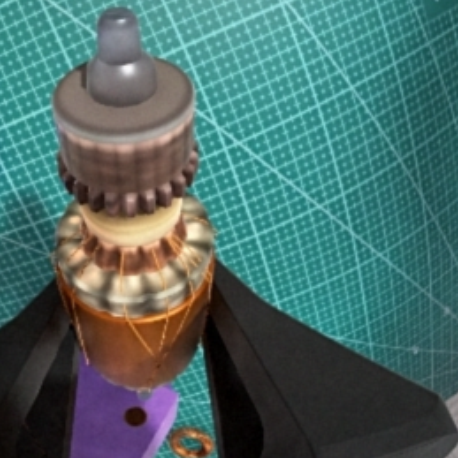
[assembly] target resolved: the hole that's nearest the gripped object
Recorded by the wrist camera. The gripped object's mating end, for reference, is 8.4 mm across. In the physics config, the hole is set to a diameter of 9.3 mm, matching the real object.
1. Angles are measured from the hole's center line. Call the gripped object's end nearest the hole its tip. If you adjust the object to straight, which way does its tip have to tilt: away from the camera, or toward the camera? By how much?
Toward the camera, 7.9 degrees
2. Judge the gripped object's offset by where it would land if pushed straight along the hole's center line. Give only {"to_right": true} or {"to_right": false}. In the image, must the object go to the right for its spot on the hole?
{"to_right": false}
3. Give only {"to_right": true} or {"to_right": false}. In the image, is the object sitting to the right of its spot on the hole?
{"to_right": true}
